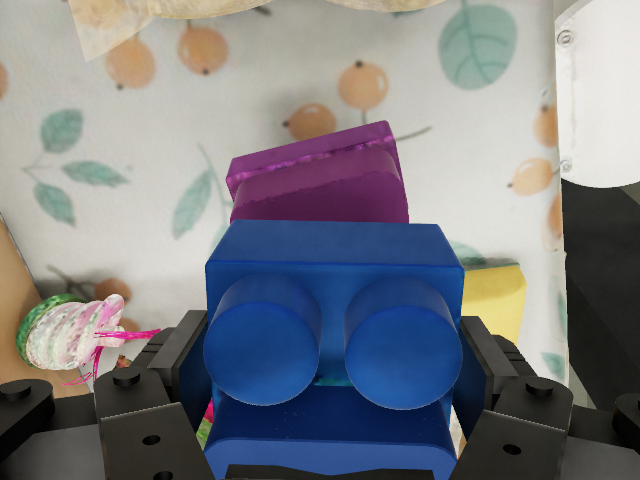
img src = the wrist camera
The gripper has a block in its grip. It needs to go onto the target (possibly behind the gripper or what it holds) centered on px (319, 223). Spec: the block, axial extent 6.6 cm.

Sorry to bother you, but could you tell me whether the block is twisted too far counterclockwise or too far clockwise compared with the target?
Clockwise
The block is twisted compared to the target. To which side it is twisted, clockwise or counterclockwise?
Clockwise
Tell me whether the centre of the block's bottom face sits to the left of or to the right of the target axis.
Right
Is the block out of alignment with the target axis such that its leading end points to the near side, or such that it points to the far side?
Far side
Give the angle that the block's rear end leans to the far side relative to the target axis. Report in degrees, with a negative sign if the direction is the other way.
-11
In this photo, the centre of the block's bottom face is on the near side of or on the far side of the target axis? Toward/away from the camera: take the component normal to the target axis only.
Far side
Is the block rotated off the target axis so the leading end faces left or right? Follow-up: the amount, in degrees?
Right, 3°
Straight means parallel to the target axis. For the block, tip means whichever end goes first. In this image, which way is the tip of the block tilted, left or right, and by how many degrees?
Right, 3 degrees
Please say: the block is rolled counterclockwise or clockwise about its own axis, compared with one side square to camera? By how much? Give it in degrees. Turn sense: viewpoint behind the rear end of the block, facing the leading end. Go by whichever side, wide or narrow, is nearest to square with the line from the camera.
0°
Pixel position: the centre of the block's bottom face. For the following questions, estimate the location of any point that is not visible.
(333, 316)
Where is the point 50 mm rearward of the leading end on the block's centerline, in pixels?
(330, 412)
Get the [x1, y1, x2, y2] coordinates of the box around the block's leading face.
[230, 218, 441, 404]
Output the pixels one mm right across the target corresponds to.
3.0
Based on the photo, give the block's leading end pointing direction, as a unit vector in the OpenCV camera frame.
[0.03, -0.32, 0.95]
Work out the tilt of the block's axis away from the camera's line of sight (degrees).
26°
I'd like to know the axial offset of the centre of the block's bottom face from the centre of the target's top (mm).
23.4 mm
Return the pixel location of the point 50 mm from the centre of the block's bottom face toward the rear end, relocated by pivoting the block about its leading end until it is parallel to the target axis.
(341, 444)
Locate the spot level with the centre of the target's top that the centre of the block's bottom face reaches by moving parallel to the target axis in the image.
(330, 275)
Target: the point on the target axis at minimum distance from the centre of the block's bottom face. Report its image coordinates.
(321, 260)
